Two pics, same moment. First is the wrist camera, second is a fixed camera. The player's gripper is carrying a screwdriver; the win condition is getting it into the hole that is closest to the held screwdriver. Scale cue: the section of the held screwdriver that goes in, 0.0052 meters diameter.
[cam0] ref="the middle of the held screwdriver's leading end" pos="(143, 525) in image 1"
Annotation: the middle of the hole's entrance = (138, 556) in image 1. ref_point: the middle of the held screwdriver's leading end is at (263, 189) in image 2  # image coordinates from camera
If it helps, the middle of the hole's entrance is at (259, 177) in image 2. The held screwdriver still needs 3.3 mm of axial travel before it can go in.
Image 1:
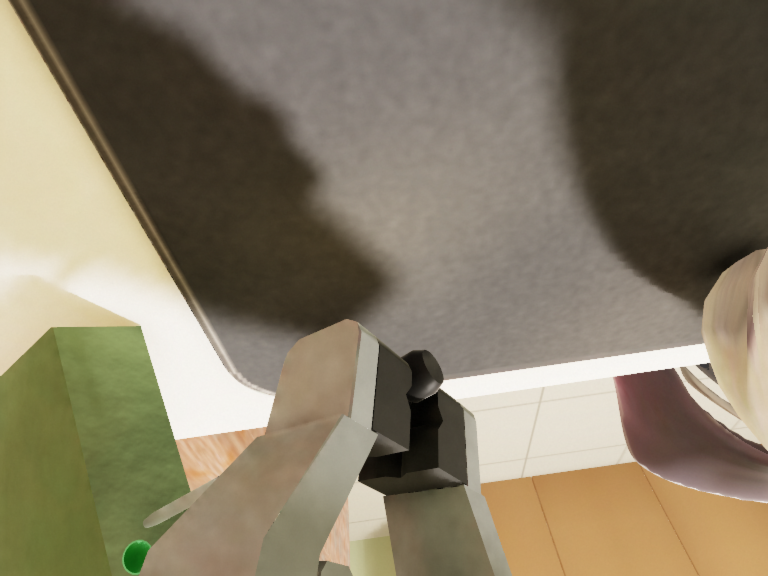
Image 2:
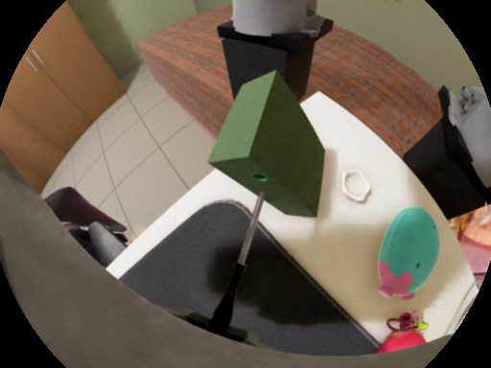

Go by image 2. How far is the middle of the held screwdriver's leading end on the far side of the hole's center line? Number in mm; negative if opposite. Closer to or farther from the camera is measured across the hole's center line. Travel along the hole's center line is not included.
5.6
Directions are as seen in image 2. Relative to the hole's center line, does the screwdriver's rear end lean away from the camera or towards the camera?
Away
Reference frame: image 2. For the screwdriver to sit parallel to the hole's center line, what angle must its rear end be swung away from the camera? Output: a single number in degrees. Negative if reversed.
-2
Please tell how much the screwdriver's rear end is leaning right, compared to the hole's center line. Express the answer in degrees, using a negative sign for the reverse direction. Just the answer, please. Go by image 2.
-1
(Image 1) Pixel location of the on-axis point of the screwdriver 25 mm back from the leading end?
(208, 489)
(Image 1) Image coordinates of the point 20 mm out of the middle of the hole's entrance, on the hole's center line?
(187, 532)
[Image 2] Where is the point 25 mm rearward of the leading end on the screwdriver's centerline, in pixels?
(248, 240)
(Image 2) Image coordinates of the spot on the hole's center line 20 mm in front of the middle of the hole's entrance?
(247, 219)
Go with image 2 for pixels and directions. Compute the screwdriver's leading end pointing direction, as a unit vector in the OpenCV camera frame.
[0.30, -0.91, 0.29]
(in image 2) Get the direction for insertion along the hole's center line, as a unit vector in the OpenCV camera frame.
[0.28, -0.91, 0.32]
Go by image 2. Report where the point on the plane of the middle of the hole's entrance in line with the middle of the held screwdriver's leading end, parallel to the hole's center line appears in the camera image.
(265, 183)
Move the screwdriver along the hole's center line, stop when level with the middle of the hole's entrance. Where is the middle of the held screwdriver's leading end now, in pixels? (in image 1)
(136, 529)
